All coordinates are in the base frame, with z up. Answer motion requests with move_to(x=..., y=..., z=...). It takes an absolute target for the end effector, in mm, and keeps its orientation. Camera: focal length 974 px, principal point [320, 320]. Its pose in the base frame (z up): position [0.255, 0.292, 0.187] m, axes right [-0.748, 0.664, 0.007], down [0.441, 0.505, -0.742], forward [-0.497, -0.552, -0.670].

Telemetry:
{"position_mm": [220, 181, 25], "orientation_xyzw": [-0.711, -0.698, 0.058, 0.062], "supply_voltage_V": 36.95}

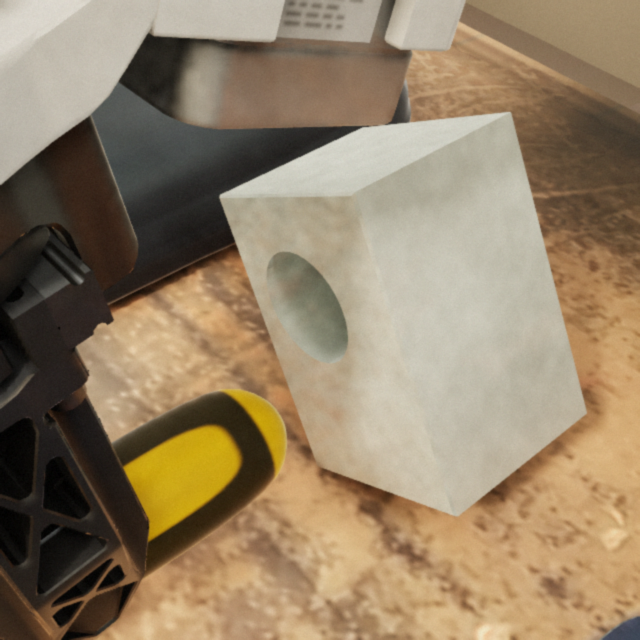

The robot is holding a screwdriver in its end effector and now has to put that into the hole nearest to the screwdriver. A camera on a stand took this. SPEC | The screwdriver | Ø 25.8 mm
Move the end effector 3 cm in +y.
move_to(x=220, y=211, z=25)

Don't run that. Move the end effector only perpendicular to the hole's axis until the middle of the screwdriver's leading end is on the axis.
move_to(x=220, y=174, z=42)
